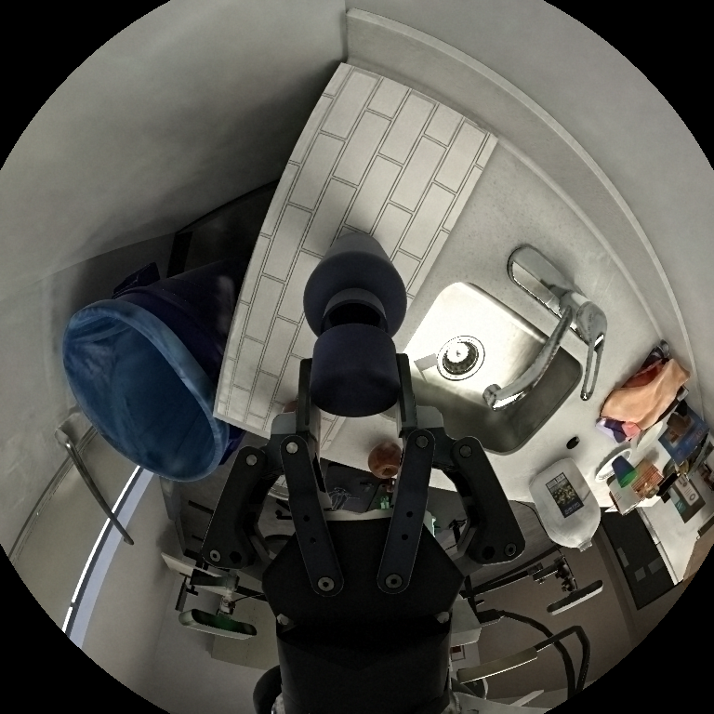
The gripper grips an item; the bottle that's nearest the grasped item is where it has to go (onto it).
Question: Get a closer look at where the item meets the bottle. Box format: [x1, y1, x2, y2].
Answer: [290, 260, 450, 420]
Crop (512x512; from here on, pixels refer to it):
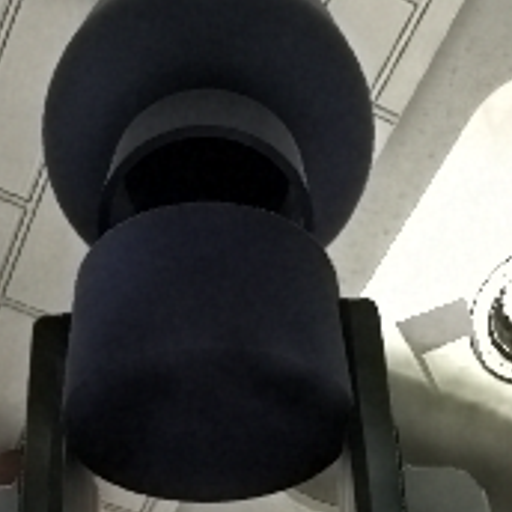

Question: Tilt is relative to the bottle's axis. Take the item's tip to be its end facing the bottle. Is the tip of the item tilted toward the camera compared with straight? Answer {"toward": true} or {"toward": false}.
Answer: {"toward": true}

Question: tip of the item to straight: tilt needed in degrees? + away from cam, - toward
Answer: +20°

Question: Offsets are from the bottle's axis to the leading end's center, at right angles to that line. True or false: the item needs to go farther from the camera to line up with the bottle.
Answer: False

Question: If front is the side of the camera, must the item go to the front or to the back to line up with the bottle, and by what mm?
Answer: To the front, 6.9 mm.

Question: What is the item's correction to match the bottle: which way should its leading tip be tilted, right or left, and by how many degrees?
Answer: Right, 2 degrees
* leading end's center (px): (206, 293)
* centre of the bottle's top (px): (205, 228)
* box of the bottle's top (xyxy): [97, 125, 313, 321]
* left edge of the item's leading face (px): (75, 293)
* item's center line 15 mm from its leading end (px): (207, 369)
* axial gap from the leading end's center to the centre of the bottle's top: 10.1 mm
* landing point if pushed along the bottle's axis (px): (207, 264)
